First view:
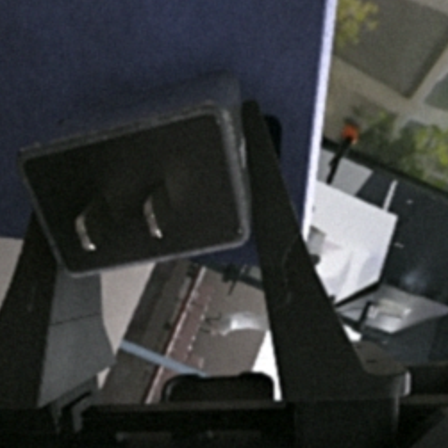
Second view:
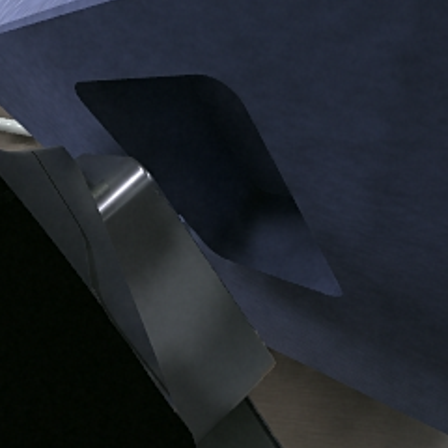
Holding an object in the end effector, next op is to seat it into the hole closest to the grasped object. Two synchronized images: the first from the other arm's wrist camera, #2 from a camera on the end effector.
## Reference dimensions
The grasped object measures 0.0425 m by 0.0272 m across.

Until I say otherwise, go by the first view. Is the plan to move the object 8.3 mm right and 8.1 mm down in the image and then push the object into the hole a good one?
Not yet. Swing the object's back end 10.0° left and 9.6° down in the image, pivoting on its leading end. Twist it 12.6° clockwise, as seen from its back end. Then make that move, and push it straight in.
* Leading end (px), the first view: [170, 141]
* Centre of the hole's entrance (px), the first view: [206, 162]
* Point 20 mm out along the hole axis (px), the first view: [188, 193]
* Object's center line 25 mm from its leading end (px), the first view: [156, 165]
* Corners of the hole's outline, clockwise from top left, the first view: [130, 107], [282, 115], [276, 213], [144, 201]
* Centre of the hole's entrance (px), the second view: [218, 201]
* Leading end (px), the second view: [180, 258]
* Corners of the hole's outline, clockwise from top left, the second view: [64, 82], [227, 72], [347, 301], [215, 255]
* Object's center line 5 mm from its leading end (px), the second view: [158, 278]
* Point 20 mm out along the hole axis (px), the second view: [142, 319]
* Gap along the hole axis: 7.4 mm
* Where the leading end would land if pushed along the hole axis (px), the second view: [203, 222]
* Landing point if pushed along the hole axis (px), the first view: [178, 131]

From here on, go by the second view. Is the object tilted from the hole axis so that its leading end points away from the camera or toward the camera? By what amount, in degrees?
0.7° away

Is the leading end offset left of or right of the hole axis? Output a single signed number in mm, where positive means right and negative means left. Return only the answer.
-0.2

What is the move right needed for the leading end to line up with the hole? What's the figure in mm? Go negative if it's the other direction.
0.2
